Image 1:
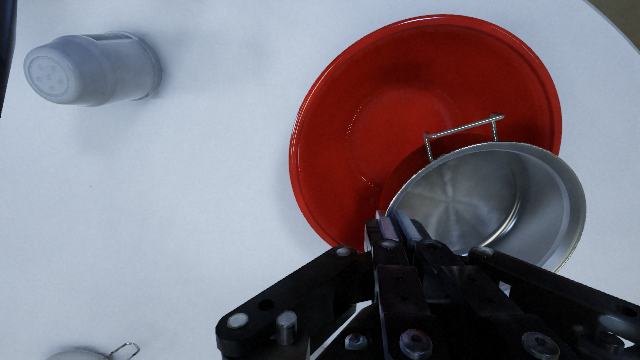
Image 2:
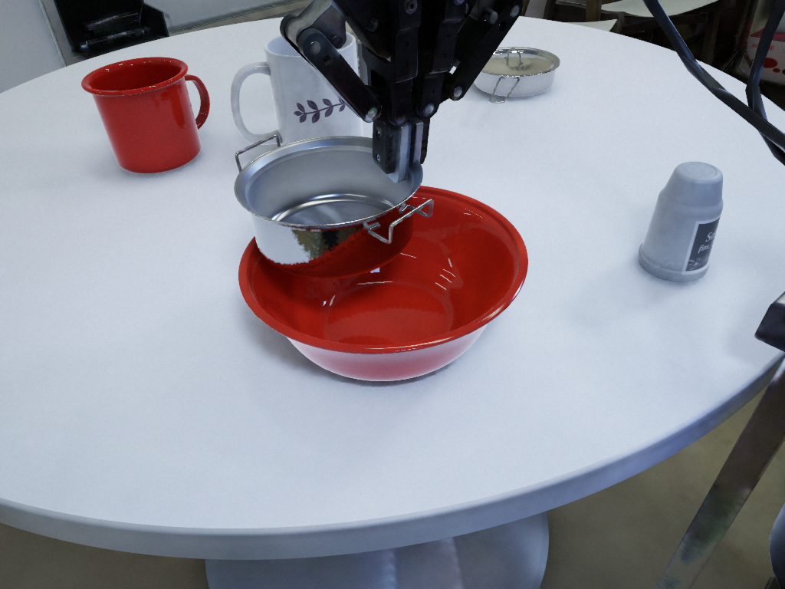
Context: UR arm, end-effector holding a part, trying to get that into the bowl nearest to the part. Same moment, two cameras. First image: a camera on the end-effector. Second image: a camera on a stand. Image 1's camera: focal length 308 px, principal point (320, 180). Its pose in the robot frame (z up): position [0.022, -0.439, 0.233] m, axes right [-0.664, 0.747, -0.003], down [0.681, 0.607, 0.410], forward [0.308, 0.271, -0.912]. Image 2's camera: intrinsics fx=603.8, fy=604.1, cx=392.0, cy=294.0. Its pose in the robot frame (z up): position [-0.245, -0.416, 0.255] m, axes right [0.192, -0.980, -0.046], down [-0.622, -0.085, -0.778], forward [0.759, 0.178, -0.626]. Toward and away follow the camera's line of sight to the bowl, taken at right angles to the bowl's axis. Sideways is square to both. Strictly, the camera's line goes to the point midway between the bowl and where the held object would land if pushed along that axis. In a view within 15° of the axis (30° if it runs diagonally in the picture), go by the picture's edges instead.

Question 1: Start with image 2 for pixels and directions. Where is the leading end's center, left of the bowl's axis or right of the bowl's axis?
Left

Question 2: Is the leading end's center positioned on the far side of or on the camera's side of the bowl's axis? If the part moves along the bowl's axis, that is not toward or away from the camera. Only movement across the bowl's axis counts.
Far side

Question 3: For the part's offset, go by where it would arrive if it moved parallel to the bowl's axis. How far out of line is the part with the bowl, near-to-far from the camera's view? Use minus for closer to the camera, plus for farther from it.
+11 mm
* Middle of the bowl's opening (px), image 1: (422, 166)
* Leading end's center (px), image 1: (450, 201)
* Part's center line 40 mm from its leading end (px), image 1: (479, 238)
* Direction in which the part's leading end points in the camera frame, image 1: [0.01, -0.41, 0.91]
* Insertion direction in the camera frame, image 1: [0.00, -0.41, 0.91]
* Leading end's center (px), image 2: (336, 236)
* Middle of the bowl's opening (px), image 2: (382, 252)
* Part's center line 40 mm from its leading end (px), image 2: (329, 174)
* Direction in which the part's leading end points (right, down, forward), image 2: [0.04, 0.78, 0.62]
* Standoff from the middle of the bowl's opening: 6 mm
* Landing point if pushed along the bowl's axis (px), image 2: (337, 245)
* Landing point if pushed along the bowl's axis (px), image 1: (446, 196)
